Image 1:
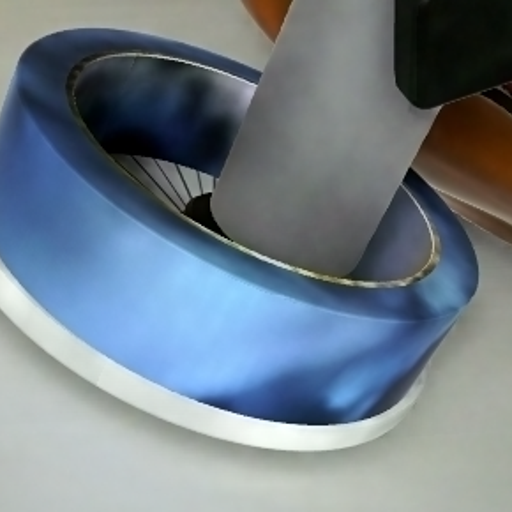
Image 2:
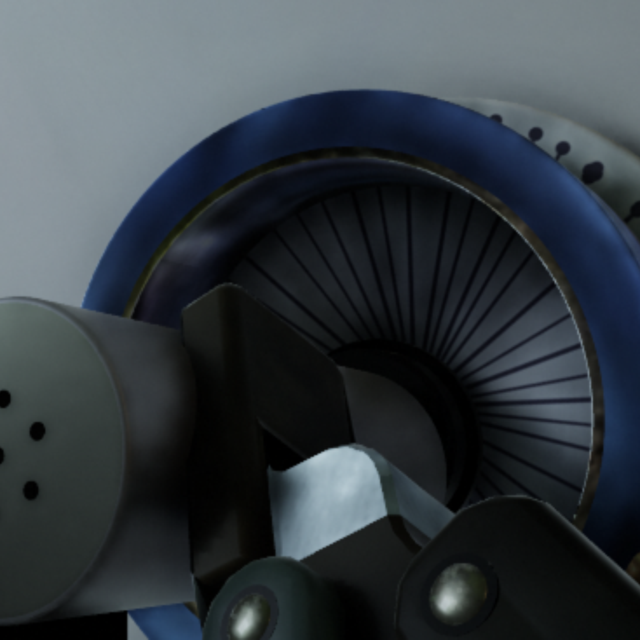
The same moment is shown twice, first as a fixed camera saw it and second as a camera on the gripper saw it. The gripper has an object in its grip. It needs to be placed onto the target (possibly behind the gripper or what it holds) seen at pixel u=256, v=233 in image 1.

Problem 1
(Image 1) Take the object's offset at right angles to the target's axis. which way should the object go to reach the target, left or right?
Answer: left
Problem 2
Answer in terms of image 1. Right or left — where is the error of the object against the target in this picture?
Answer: Right
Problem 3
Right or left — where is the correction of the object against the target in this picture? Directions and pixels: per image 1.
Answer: Left
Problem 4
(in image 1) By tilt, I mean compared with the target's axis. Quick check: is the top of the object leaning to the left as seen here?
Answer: Yes.
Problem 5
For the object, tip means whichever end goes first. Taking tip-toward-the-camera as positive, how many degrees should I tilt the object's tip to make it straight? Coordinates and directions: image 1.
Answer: 4 degrees
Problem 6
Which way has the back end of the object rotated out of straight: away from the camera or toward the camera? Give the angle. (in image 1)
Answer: Toward the camera, 4°
